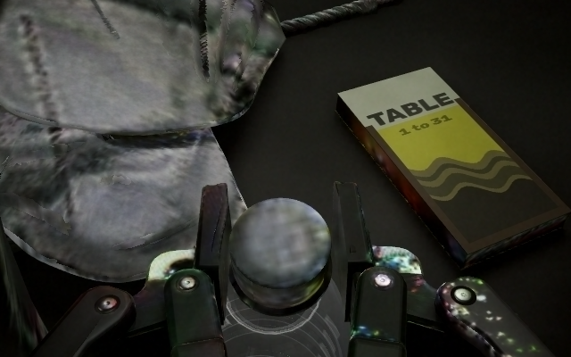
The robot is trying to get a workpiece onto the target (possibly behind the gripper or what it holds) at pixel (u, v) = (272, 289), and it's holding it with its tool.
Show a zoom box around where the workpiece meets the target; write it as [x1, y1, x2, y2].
[170, 157, 370, 357]
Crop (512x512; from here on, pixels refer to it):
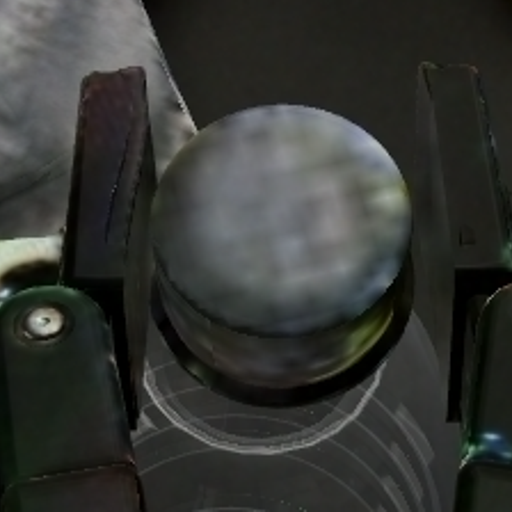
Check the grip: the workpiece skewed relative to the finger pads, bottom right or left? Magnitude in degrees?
0°
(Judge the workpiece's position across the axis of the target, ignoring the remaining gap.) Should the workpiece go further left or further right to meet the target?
left
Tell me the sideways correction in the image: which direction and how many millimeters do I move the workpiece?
Left, 1.9 mm
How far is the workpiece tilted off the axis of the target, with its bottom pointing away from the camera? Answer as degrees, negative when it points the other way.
10
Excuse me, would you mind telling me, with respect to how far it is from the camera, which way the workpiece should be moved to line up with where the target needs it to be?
Farther from the camera
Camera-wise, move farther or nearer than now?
Farther
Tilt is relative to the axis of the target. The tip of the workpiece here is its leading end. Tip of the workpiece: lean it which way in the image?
Left
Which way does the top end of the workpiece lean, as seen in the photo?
Left
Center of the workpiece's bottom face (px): (281, 283)
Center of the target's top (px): (261, 339)
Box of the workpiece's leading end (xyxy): [149, 166, 413, 410]
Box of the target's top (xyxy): [119, 225, 400, 467]
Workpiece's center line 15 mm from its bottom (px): (280, 226)
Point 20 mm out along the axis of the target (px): (267, 249)
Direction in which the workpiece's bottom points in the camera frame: [0.00, 0.54, 0.84]
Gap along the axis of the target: 18.0 mm
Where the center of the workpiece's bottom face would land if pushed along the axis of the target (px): (274, 363)
